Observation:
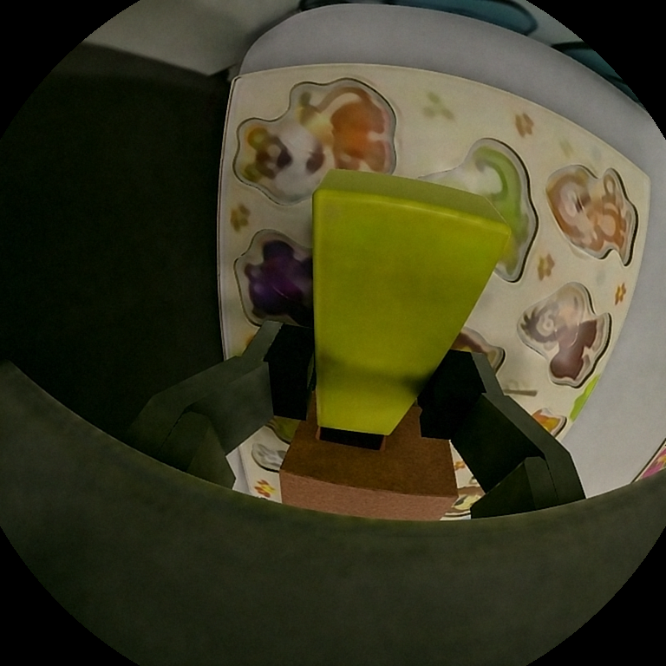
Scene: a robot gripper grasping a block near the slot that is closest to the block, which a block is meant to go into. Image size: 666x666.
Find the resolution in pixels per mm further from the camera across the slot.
1.6
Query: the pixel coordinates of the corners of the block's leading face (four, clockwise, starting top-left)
(322, 397), (391, 406), (390, 436), (316, 426)
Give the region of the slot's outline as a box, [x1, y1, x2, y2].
[314, 417, 386, 451]
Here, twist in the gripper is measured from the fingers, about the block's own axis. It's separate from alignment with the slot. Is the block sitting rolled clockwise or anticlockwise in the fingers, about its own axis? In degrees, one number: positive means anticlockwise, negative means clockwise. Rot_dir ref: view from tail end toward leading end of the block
1
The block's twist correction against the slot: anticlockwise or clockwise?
The twist correction is clockwise.
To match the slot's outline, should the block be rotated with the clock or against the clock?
with
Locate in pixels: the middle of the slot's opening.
(351, 434)
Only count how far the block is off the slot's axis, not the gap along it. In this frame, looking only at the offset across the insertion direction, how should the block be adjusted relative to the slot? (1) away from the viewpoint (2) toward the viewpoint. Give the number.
1
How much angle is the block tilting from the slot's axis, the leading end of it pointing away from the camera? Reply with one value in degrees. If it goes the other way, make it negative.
26
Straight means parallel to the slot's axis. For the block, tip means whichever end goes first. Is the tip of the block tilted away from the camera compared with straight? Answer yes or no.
yes
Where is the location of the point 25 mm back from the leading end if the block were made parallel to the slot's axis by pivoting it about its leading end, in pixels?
(365, 365)
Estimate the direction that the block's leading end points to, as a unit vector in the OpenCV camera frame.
[-0.04, 0.63, 0.78]
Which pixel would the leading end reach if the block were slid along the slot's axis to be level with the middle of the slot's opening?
(351, 436)
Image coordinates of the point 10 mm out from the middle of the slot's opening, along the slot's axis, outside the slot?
(355, 418)
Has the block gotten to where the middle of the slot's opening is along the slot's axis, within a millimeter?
no
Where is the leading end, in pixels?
(355, 417)
